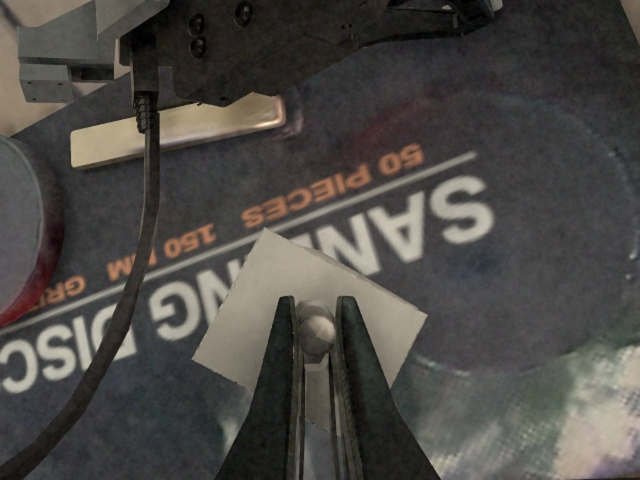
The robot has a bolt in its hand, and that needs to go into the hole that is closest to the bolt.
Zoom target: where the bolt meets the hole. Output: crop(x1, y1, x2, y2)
crop(200, 240, 370, 410)
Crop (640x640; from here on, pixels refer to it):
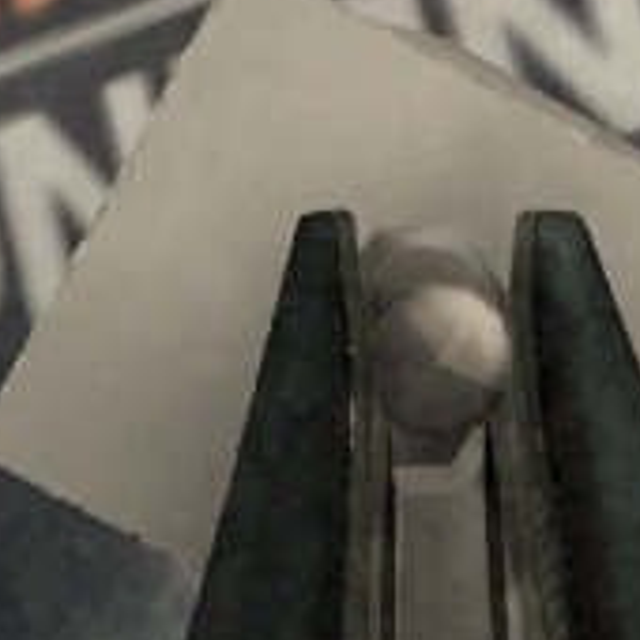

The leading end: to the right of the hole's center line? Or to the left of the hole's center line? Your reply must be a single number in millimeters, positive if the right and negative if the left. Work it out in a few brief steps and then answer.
Leading end at (419, 298), hole at (397, 385)
Gap along the axis ≈ 7.0 mm
Pushed straight in, it lands at (414, 292)
Its miss has a component of 17.7 px to the right
Scale that way ≈ 14.33 px/mm
Offset = 17.7 / 14.33 = 1.2 mm
Answer: 1.2

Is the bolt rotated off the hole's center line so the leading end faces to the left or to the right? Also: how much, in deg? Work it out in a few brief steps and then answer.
Leading end at (419, 298)
20 mm back along its center line: (437, 353)
If it were straight, that would be at (437, 320)
The difference has a component of 0.8 px to the right
At about 17.09 px/mm, that's 0.8 / 17.09 = 0.0 mm
Its rear end leans asin(0.0 / 20) = 0° that way
Answer: 0°

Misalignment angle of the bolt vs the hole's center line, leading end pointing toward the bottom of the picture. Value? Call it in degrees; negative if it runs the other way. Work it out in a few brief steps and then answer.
Leading end at (419, 298)
20 mm back along its center line: (437, 353)
If it were straight, that would be at (437, 320)
The difference has a component of 32.9 px toward the bottom of the picture
At about 17.24 px/mm, that's 32.9 / 17.24 = 1.9 mm
Its rear end leans asin(1.9 / 20) = 5° that way, so its leading end points toward the top of the picture
Answer: -5

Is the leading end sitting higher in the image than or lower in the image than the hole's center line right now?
higher

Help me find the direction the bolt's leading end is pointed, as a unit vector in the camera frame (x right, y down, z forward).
[-0.07, -0.03, 1.00]
